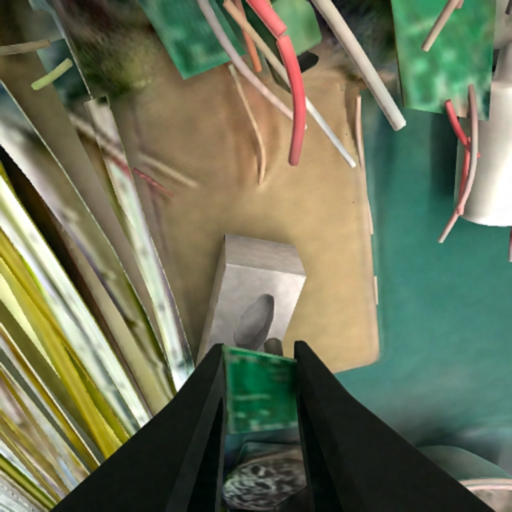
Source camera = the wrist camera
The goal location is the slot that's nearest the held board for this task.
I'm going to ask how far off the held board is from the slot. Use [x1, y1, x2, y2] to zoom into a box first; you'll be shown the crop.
[140, 270, 320, 450]
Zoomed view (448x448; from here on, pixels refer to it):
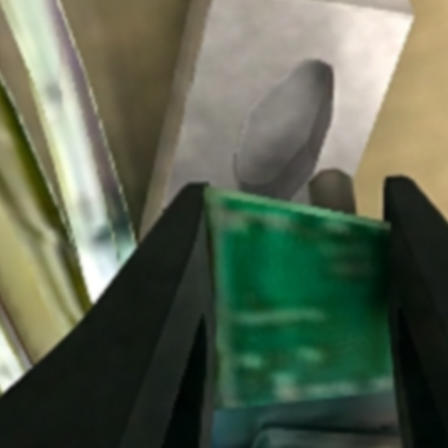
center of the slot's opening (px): (281, 144)
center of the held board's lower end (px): (297, 244)
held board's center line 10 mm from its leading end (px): (305, 307)
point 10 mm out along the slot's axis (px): (287, 195)

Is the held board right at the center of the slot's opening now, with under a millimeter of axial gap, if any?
no
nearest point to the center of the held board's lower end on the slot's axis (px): (289, 217)
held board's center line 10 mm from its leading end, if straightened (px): (305, 308)
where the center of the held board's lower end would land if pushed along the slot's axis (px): (288, 170)

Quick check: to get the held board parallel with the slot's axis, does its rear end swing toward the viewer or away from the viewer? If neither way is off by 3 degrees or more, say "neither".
neither

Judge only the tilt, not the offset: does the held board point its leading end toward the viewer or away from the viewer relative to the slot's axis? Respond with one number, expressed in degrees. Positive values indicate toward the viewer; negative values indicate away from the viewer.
-1

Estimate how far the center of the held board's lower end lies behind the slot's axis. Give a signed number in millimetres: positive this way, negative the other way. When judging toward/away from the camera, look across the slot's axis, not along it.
5.2

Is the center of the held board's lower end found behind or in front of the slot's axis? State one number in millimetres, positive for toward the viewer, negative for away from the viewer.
-5.2
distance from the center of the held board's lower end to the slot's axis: 5.3 mm
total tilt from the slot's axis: 1 degree
